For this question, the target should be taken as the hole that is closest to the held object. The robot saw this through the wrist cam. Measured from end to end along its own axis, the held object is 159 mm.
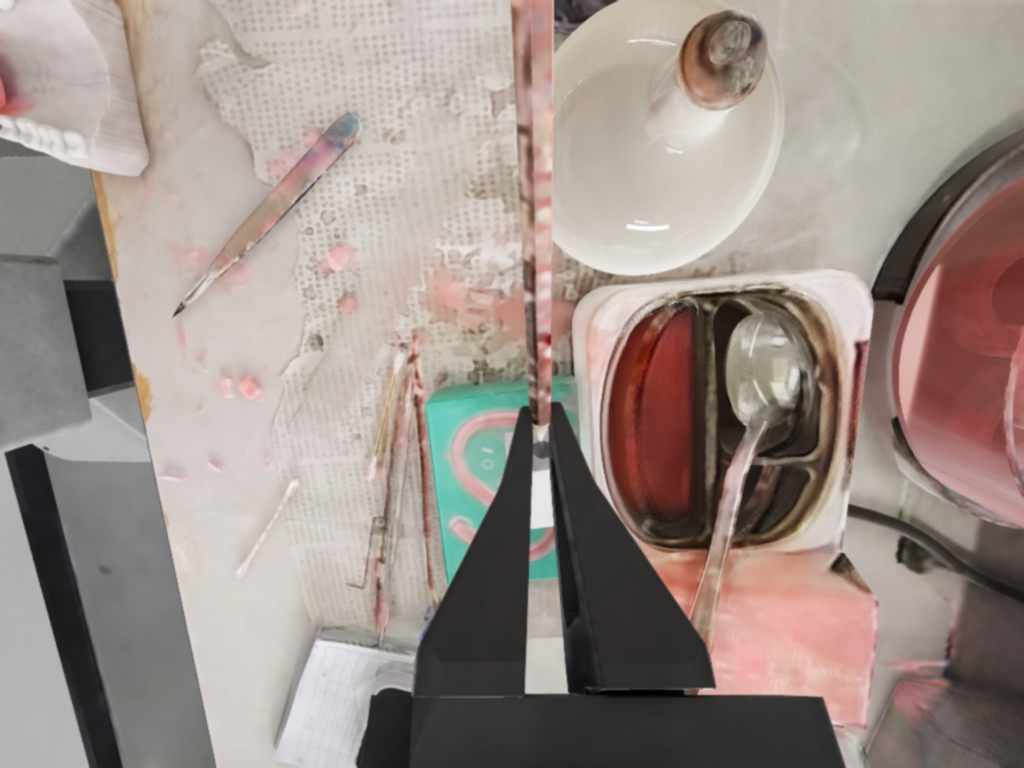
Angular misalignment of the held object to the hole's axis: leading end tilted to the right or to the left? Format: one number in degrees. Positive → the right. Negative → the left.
1
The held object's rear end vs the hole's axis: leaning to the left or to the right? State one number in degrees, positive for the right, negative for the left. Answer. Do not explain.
-1
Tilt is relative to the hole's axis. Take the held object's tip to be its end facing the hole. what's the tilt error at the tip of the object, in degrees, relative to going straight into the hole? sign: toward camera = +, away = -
-2°
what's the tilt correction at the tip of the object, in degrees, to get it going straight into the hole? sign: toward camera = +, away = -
+2°
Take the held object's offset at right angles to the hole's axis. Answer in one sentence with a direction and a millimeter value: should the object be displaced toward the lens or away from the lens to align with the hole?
It should be displaced 10.4 mm away from the lens.
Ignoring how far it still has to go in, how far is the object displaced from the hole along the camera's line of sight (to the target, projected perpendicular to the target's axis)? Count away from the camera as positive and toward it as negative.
-10.4 mm
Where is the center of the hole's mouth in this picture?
(542, 449)
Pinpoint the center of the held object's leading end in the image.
(541, 441)
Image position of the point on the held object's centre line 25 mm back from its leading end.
(540, 388)
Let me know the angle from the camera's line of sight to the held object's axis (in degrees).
39°
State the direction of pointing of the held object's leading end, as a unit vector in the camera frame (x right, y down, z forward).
[0.06, 0.72, 0.69]
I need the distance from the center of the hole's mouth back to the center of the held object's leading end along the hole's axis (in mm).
16.8 mm
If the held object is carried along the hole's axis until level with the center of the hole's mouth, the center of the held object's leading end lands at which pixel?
(540, 471)
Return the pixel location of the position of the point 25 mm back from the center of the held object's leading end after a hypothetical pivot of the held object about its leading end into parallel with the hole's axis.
(541, 385)
